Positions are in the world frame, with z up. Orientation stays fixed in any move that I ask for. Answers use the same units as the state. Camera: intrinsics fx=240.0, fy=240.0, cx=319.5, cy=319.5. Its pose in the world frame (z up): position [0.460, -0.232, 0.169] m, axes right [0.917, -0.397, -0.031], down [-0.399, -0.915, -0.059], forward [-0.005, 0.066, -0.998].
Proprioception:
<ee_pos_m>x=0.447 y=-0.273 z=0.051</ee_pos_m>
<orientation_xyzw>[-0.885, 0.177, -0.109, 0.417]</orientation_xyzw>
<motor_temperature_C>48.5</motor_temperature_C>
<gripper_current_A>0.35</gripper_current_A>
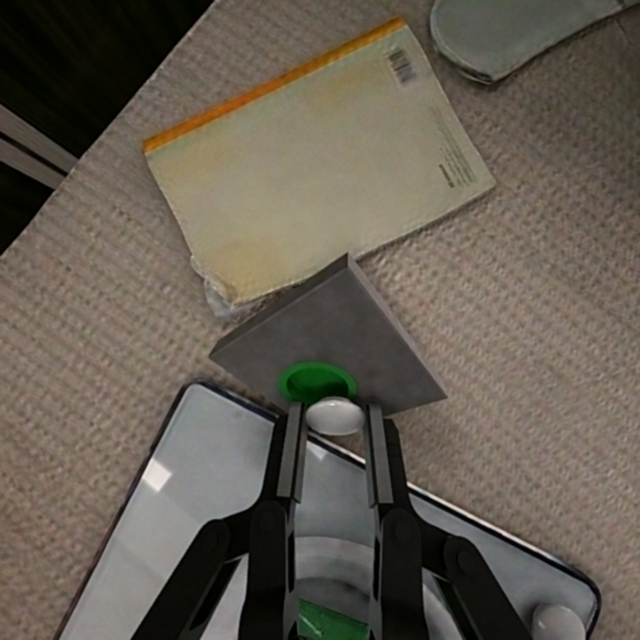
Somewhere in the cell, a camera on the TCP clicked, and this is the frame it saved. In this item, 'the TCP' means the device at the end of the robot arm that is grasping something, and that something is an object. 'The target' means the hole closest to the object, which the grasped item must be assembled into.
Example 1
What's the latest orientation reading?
[-0.885, 0.177, -0.109, 0.417]

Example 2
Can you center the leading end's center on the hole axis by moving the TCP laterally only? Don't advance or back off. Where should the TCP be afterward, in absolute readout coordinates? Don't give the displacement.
x=0.442 y=-0.261 z=0.058
